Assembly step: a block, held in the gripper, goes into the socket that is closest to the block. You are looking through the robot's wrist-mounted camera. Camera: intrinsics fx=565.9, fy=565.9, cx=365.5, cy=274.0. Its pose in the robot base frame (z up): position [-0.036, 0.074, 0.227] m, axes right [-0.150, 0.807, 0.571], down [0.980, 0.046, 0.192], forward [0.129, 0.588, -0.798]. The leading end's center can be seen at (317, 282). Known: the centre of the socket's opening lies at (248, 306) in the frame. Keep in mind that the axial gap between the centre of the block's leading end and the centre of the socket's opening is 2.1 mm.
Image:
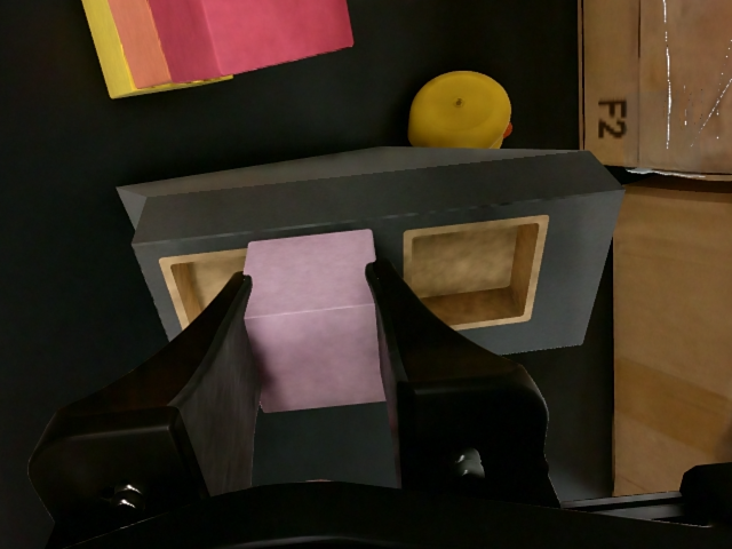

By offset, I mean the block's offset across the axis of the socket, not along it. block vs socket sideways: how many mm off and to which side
20.8 mm, right
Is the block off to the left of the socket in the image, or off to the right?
It's off to the right.
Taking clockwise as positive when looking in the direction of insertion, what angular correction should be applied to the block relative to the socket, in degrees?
2°
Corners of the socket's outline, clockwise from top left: (168, 264), (304, 249), (318, 341), (200, 356)
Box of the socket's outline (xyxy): [168, 249, 318, 356]
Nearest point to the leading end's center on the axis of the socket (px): (248, 311)
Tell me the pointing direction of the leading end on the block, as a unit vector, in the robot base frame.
[-0.48, 0.39, -0.79]
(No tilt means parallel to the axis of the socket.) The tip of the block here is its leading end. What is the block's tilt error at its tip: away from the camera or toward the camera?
The tip is off by 2° away from the camera.
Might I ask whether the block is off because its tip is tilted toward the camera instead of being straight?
No
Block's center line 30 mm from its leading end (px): (317, 354)
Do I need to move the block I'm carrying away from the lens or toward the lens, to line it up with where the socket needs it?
I need to move it away from the lens.
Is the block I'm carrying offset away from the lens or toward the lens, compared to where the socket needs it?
It's offset toward the lens.
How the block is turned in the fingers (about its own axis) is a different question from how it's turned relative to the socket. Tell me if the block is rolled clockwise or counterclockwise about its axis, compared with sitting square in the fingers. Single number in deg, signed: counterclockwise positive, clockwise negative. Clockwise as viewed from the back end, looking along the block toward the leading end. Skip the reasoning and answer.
1
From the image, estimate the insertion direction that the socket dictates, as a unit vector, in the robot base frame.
[-0.50, 0.33, -0.80]
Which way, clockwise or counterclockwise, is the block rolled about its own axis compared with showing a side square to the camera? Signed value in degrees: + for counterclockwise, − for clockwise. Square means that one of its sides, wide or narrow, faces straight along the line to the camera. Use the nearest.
8
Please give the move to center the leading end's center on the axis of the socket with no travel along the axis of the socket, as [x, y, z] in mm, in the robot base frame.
[12.1, -14.8, -13.5]
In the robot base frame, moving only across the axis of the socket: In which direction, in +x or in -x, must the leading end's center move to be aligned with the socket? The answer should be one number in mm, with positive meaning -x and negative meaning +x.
-12.1
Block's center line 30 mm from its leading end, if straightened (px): (324, 357)
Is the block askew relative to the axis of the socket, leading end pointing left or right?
Right
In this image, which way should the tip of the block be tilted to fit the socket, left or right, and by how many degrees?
Left, 3 degrees
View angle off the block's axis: 38°
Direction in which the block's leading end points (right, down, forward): [-0.07, -0.60, 0.80]
